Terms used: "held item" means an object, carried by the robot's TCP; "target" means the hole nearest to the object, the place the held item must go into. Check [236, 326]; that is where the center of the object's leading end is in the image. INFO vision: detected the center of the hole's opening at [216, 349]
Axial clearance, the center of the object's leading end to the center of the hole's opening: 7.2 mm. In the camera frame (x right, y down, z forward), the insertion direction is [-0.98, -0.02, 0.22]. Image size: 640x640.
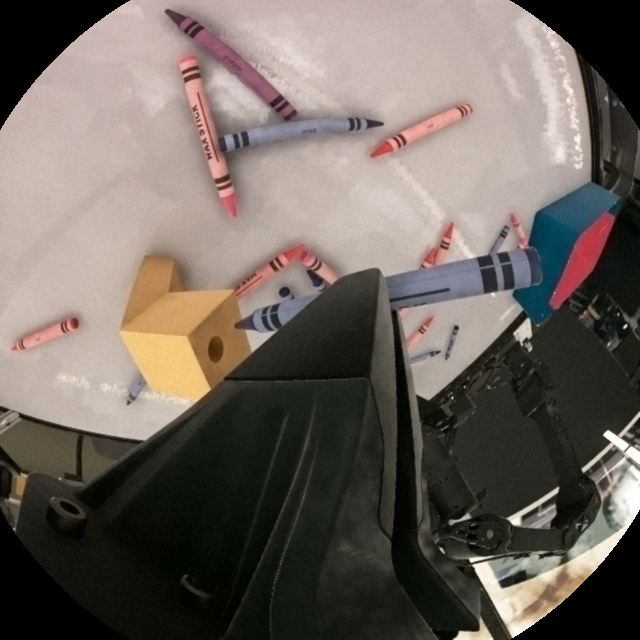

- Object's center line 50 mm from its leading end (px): [361, 299]
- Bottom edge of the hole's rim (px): [215, 363]
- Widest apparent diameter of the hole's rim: 27 px
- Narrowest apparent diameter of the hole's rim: 15 px
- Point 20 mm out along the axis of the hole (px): [263, 353]
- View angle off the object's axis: 38 deg
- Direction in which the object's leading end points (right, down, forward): [-0.82, 0.15, 0.55]
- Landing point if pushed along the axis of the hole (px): [220, 325]
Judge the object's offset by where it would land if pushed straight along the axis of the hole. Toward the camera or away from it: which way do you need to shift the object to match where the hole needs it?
Toward
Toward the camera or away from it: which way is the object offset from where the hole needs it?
Away
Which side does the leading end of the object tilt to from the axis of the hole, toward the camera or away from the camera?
Away
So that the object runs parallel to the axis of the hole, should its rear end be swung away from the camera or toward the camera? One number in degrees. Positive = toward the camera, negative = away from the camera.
-22
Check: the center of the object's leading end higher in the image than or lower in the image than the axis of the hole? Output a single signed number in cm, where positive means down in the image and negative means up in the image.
-0.91
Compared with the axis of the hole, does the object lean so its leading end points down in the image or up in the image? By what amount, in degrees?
Down, 8 deg
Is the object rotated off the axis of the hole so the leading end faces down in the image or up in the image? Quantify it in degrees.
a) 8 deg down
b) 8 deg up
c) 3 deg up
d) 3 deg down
a
